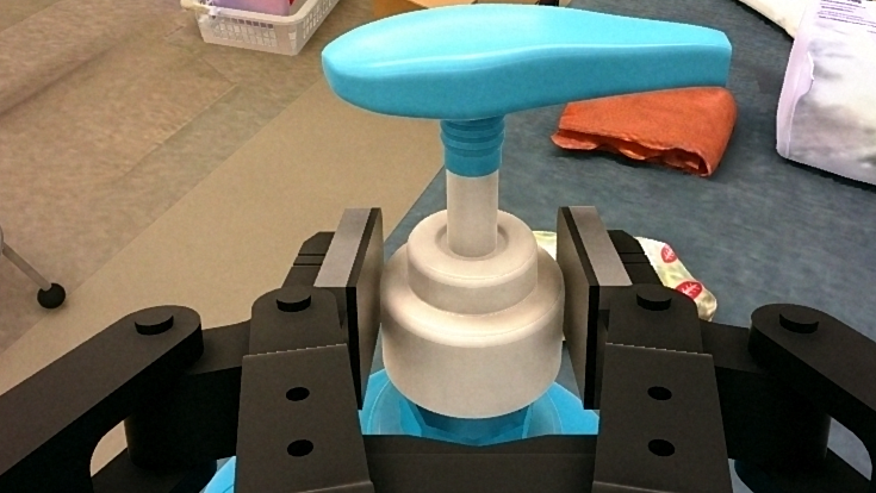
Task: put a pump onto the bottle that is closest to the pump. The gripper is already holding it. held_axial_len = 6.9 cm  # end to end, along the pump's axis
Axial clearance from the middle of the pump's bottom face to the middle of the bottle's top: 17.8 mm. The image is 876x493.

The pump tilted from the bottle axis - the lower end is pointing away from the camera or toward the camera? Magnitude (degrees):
Toward, 10°
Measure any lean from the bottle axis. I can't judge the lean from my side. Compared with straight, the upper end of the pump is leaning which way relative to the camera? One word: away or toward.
away
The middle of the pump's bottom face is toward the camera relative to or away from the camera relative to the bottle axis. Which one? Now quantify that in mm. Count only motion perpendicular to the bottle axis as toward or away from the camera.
Toward, 4 mm
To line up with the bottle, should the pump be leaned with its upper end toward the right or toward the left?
Its upper end should be leaned toward the right.
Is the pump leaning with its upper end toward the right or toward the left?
Its upper end is leaning toward the left.
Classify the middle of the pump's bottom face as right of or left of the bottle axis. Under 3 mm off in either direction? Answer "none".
none
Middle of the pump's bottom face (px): (471, 349)
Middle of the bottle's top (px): (468, 383)
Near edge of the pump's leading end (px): (467, 418)
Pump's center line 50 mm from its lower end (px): (472, 127)
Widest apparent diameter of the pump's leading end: 178 px
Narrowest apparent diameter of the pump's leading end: 126 px
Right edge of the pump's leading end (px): (561, 352)
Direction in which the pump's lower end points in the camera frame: [0.01, 0.87, 0.48]
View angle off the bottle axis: 34°
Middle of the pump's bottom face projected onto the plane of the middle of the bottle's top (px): (469, 400)
